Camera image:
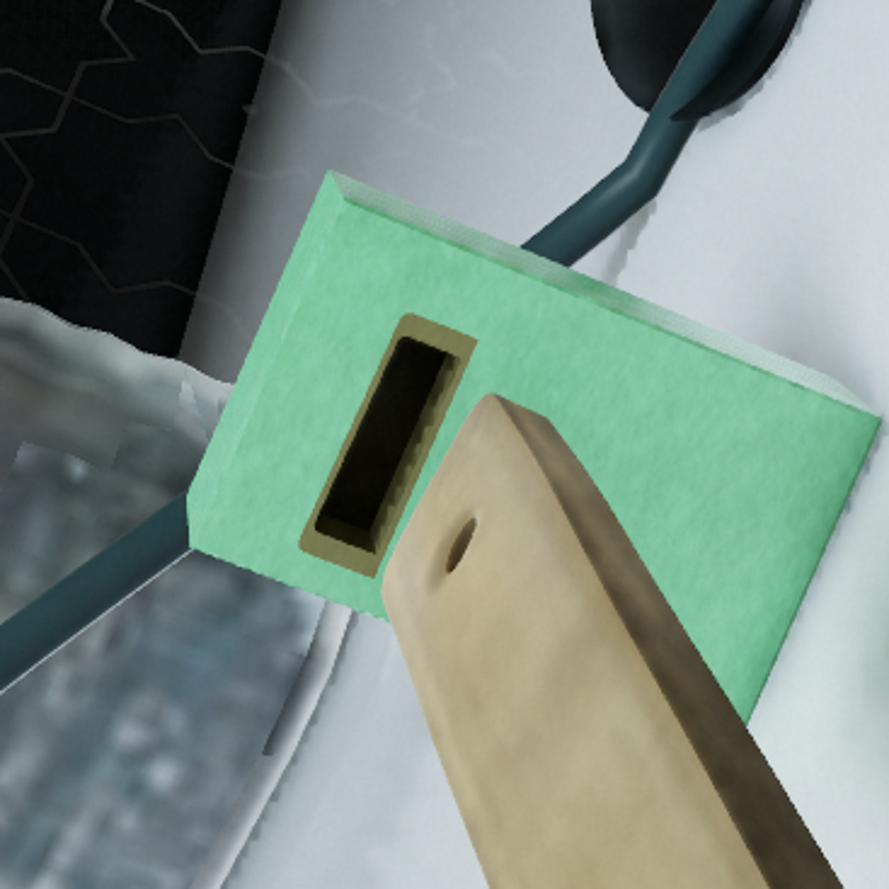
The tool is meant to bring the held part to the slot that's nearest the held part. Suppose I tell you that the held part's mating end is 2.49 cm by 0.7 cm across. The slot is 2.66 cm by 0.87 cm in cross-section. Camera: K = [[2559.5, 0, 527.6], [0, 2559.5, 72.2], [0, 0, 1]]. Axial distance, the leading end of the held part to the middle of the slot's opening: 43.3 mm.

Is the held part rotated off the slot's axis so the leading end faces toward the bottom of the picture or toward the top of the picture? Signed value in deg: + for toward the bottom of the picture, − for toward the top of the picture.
-2

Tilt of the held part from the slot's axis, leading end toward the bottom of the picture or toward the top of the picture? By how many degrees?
2 degrees up

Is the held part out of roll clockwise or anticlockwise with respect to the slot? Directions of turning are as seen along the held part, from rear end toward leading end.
clockwise

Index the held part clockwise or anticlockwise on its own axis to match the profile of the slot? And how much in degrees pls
4 degrees anticlockwise

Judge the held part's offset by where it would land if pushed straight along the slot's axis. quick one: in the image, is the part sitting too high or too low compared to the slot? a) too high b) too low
a

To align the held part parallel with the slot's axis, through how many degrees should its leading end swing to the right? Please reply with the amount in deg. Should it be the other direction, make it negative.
1
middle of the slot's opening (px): (386, 444)
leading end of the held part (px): (455, 493)
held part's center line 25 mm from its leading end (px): (491, 569)
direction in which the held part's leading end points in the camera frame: [-0.17, -0.13, 0.98]
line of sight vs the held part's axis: 19 degrees
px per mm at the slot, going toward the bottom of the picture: 8.0
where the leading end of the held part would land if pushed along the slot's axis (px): (412, 399)
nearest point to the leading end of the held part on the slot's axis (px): (426, 545)
